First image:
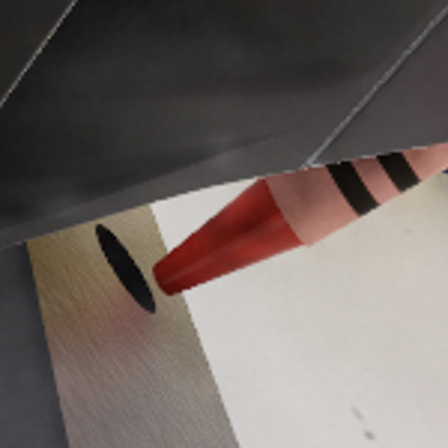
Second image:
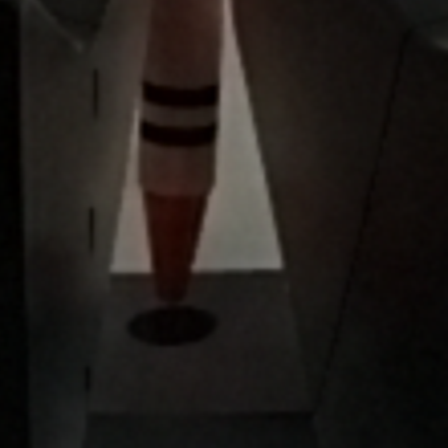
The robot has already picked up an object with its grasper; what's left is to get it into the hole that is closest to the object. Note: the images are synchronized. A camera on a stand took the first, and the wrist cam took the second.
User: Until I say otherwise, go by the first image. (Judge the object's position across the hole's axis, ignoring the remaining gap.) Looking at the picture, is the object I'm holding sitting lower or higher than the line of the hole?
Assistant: lower

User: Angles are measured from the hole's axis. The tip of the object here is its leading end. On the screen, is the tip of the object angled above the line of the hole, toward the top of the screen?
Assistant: Yes

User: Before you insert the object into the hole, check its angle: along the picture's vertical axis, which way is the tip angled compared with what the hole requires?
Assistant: Up

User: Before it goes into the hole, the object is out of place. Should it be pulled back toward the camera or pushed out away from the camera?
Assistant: Pulled back

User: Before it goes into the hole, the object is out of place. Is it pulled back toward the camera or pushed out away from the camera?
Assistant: Pushed out

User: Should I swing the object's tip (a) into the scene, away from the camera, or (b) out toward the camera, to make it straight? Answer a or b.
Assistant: b

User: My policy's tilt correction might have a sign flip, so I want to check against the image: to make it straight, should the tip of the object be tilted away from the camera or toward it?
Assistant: The tip should be tilted toward the camera.

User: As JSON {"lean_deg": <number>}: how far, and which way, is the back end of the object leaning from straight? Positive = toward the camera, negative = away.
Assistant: {"lean_deg": 4.5}
